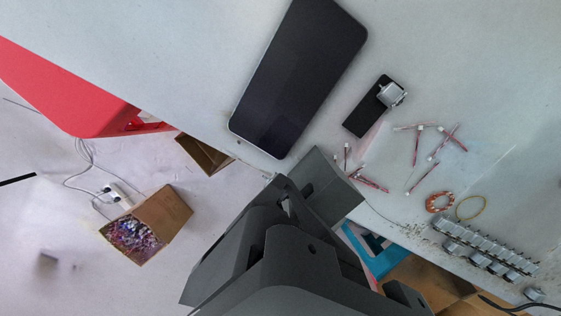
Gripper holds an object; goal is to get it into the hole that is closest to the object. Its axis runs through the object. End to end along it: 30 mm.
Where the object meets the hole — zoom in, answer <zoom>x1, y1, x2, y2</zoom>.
<zoom>230, 130, 330, 230</zoom>
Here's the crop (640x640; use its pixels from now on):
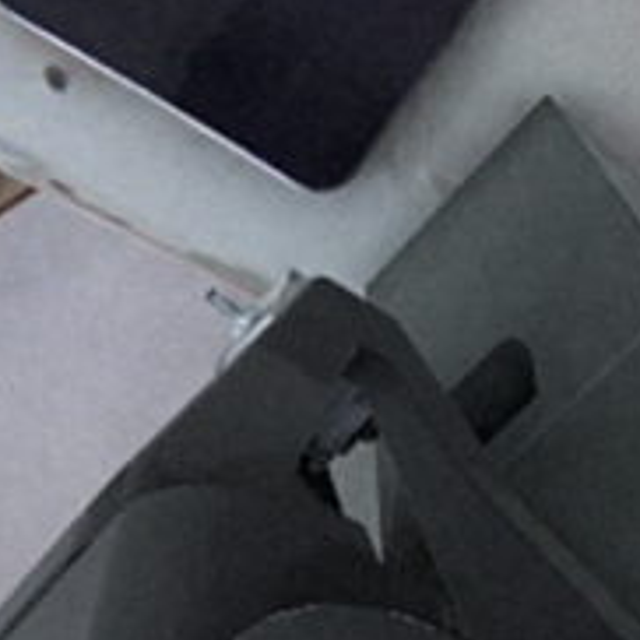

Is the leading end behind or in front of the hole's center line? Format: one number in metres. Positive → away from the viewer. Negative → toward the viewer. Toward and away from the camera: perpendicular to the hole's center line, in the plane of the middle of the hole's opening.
+0.0003

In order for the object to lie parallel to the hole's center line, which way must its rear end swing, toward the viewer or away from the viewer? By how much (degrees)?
toward, 5.5°

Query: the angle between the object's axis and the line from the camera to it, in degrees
72.7°

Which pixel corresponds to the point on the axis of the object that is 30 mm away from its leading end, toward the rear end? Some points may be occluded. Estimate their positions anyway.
(209,294)

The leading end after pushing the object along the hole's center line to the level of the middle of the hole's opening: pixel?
(437,460)

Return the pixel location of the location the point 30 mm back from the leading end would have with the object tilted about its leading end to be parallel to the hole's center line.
(213,294)

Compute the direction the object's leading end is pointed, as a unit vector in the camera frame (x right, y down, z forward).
[0.79, 0.60, 0.12]

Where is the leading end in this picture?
(383,420)
